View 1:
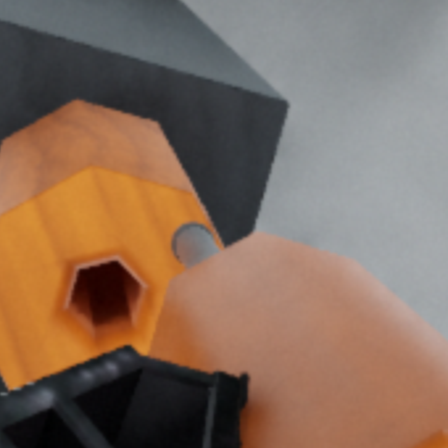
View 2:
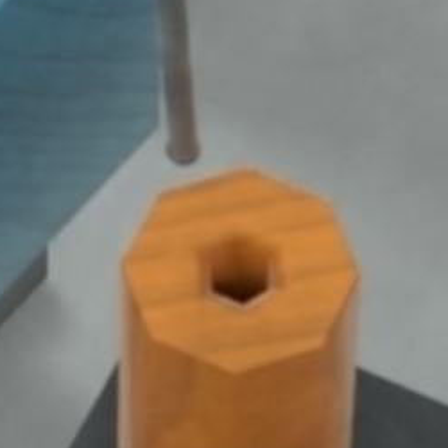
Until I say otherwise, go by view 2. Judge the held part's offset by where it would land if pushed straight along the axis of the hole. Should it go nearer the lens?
Yes
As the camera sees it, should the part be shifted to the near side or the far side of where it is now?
the near side
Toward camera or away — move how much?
7.4 mm toward the camera.
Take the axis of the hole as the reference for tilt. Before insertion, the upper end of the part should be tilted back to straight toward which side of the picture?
Right
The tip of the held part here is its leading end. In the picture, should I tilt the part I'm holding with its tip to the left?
Yes
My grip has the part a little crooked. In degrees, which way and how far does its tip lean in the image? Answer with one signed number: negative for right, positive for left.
-3°
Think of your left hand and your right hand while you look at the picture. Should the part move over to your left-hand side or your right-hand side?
It should move over to the right-hand side.
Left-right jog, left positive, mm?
-5.8 mm
